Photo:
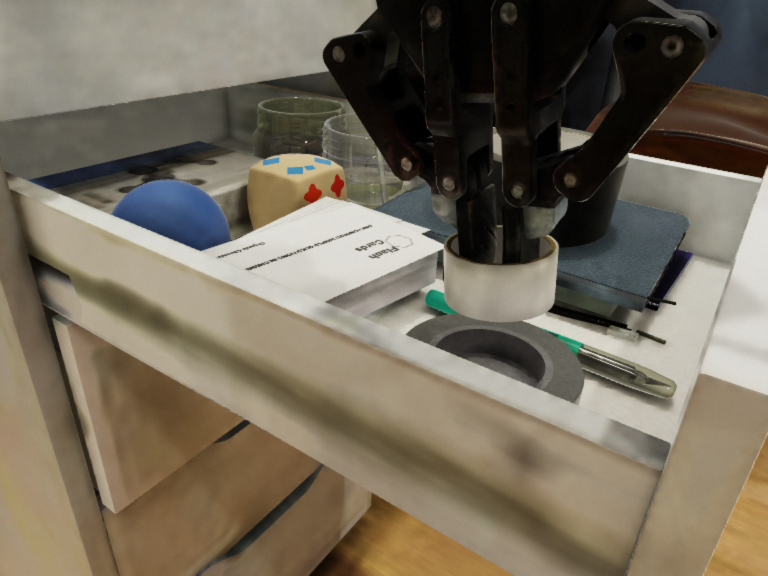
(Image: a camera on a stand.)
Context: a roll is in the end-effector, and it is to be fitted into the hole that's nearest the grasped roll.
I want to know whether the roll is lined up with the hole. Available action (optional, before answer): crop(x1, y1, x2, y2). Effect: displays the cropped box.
crop(350, 210, 590, 450)
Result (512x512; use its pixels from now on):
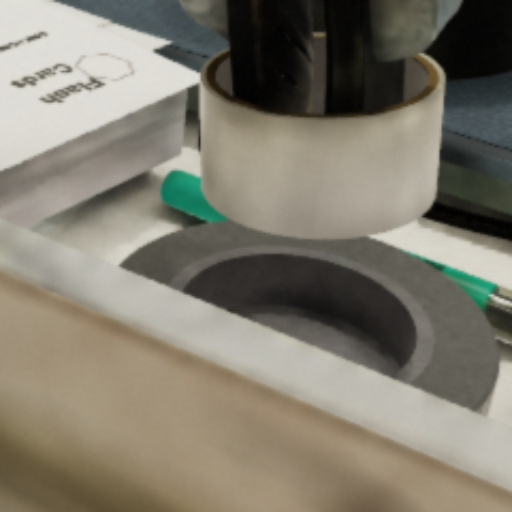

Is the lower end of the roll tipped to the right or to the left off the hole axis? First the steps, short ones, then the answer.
Lower end at (316, 183)
20 mm back along its center line: (319, 88)
If it were straight, that would be at (330, 90)
The difference has a component of 10.9 px to the left
At about 5.45 px/mm, that's 10.9 / 5.45 = 2.0 mm
Its tail end leans asin(2.0 / 20) = 6° that way, so its lower end points to the right
Final answer: right

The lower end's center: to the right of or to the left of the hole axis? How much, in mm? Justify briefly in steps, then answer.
Lower end at (316, 183), hole at (296, 317)
Gap along the axis ≈ 31.1 mm
Pushed straight in, it lands at (297, 315)
Its miss has a component of 0.7 px to the right
Scale that way ≈ 4.95 px/mm
Offset = 0.7 / 4.95 = 0.1 mm
Final answer: 0.1 mm right
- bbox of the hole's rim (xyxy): [178, 253, 416, 391]
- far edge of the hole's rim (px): (305, 256)
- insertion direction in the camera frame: [-0.04, 0.88, 0.47]
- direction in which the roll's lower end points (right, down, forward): [0.05, 0.90, 0.43]
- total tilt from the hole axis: 6°
